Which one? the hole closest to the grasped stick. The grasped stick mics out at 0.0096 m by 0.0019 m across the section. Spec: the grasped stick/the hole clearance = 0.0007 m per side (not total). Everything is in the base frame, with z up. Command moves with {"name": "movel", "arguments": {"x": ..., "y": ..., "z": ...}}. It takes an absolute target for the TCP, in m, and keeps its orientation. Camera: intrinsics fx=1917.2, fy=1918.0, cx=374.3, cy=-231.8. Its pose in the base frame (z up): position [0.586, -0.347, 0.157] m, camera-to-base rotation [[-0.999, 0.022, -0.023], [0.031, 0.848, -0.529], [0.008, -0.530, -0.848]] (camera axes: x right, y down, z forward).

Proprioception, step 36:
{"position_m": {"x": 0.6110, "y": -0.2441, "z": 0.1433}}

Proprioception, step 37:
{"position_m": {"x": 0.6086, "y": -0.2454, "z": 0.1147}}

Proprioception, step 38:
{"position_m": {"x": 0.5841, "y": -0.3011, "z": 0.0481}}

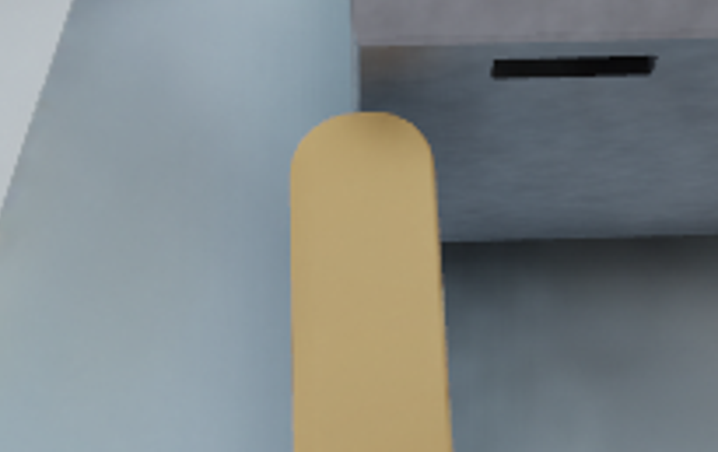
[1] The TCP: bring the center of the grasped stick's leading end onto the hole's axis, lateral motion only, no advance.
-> {"name": "movel", "arguments": {"x": 0.5697, "y": -0.3011, "z": 0.0508}}
